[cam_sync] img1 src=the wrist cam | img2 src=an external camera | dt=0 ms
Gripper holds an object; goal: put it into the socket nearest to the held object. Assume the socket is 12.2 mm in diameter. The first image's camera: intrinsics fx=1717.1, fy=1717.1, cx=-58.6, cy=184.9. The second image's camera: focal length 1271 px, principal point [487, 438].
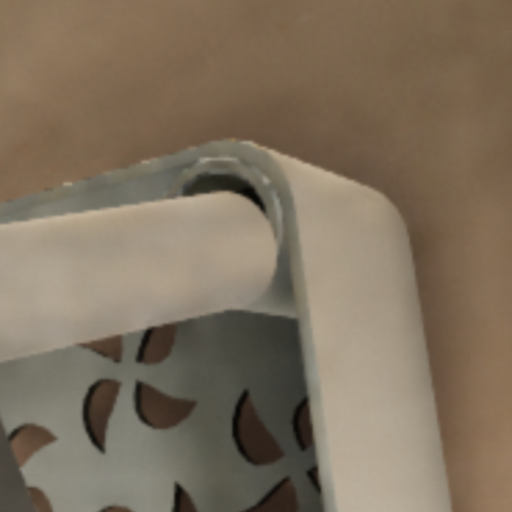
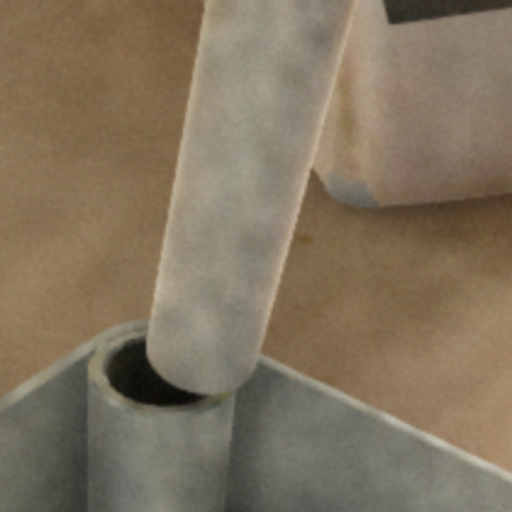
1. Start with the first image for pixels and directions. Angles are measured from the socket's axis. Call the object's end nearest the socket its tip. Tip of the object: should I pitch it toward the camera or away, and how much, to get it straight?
Away, 2°

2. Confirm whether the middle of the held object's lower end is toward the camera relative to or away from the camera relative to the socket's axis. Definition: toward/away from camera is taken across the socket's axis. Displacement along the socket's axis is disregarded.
toward

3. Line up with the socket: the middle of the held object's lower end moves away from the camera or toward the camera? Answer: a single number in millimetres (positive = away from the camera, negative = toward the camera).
4

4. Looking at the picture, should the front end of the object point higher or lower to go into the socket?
lower

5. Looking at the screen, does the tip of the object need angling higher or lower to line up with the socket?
Lower
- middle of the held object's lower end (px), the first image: [230, 249]
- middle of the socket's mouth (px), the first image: [214, 229]
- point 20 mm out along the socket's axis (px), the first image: [104, 206]
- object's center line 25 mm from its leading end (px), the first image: [71, 279]
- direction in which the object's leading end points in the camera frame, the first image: [0.72, -0.09, 0.69]
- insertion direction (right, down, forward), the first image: [0.66, 0.13, 0.74]
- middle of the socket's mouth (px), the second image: [163, 369]
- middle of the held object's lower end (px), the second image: [201, 353]
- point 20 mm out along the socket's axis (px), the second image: [171, 214]
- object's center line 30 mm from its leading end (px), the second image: [248, 148]
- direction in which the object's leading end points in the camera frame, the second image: [-0.31, 0.60, 0.74]
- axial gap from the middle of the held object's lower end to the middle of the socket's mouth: 2 mm
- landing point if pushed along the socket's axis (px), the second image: [200, 369]
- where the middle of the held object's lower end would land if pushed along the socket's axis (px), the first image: [241, 251]

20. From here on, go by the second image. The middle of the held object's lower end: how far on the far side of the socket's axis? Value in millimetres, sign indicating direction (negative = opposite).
1

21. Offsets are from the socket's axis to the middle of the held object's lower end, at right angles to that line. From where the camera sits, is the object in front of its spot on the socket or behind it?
behind
